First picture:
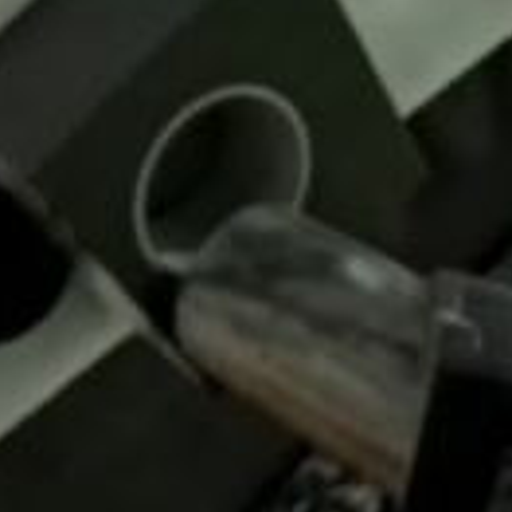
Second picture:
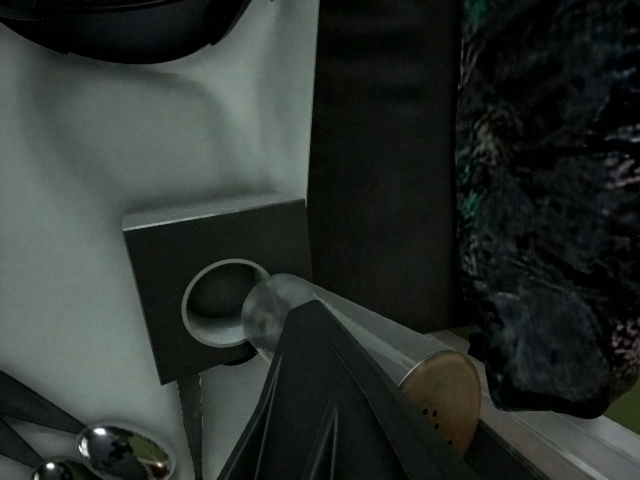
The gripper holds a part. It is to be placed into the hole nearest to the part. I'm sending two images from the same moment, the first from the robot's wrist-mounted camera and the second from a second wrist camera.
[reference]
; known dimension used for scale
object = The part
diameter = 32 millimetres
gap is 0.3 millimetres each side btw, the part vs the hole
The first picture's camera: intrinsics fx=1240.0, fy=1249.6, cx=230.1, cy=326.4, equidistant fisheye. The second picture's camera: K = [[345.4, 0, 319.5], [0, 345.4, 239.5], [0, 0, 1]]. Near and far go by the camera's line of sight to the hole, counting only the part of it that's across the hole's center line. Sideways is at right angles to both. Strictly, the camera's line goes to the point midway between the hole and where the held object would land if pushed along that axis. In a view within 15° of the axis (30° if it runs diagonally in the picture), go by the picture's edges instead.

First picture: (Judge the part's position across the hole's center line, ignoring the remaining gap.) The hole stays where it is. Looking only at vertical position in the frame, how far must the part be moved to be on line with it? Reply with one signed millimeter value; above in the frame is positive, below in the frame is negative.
+12.3 mm

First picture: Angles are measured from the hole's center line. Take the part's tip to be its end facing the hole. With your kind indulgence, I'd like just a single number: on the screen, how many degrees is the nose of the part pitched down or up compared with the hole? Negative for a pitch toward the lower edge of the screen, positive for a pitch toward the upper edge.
-3°

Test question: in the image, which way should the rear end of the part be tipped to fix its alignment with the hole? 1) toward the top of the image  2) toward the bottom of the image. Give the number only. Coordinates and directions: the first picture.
2

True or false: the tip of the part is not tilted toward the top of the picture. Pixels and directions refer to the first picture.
True

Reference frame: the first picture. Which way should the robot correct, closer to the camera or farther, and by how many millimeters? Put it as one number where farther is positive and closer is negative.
-14.9 mm

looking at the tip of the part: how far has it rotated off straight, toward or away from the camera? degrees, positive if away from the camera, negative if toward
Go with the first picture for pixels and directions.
-5°

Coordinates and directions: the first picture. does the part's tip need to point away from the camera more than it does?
yes

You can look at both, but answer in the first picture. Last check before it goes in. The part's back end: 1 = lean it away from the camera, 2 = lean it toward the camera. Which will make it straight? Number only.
2
